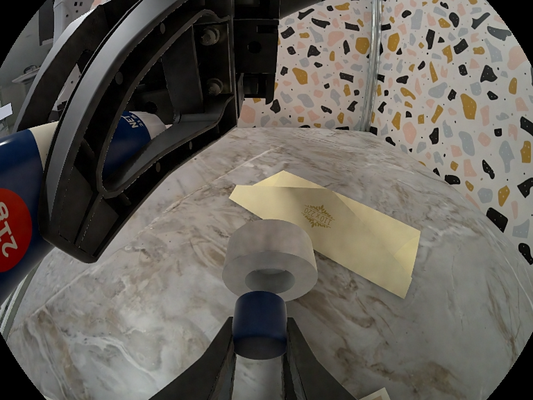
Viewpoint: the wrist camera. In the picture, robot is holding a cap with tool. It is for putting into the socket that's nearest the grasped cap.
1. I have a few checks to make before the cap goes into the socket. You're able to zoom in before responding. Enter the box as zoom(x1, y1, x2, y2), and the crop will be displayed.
zoom(180, 240, 340, 400)
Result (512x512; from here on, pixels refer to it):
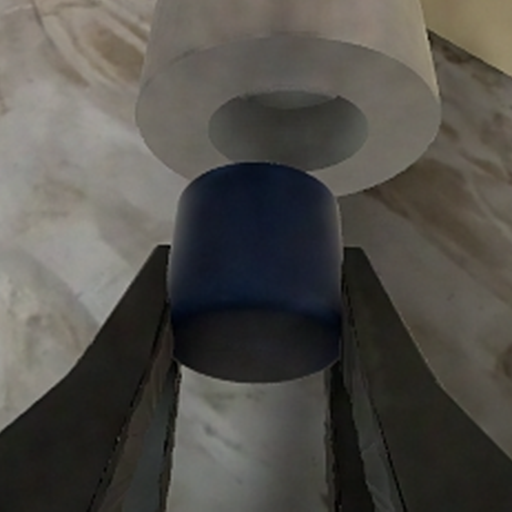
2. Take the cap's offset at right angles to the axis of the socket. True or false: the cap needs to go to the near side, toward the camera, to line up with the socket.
True
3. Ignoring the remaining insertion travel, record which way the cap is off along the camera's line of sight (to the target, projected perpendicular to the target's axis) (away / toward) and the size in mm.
Away, 3 mm
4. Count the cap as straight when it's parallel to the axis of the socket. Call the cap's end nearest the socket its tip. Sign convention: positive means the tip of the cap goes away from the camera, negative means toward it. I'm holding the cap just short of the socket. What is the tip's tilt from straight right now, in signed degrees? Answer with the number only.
15
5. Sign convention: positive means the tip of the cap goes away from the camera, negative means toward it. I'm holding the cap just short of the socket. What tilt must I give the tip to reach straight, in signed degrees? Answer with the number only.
-15
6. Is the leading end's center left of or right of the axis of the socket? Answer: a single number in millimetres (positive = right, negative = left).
-5
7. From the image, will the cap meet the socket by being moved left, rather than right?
No
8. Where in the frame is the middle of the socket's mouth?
(288, 134)
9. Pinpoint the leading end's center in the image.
(258, 216)
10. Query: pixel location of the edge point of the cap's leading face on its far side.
(258, 262)
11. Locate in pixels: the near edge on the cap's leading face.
(257, 160)
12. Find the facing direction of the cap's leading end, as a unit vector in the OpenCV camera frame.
[0.00, -0.34, 0.94]
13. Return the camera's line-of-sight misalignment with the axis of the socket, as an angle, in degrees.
57°
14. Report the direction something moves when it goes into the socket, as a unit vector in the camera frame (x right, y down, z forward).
[0.01, -0.56, 0.83]
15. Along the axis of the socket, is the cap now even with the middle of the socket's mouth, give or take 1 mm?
No
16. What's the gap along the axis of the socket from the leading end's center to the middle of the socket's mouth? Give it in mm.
14 mm
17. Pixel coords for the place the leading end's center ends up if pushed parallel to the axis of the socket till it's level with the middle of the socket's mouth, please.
(260, 142)
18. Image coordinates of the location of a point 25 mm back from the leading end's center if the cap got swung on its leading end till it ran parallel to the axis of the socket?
(253, 362)
